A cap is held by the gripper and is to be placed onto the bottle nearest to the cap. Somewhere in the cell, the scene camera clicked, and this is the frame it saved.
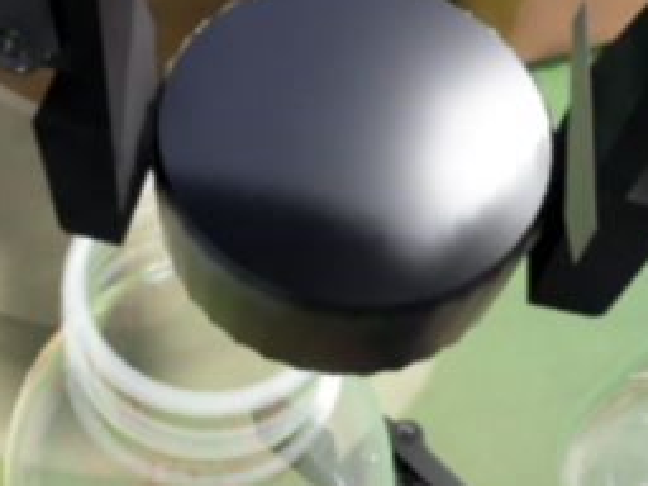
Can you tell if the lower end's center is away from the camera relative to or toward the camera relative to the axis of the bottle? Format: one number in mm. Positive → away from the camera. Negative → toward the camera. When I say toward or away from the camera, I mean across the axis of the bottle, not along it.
8
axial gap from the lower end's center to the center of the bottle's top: 5 mm
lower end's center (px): (332, 203)
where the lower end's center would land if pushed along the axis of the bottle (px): (327, 228)

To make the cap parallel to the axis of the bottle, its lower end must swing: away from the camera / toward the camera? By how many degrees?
toward, 7°

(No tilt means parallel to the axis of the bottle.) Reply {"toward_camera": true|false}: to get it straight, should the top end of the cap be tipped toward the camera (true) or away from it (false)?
{"toward_camera": false}
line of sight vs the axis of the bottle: 30°
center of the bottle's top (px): (204, 270)
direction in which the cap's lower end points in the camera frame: [0.07, 0.54, 0.84]
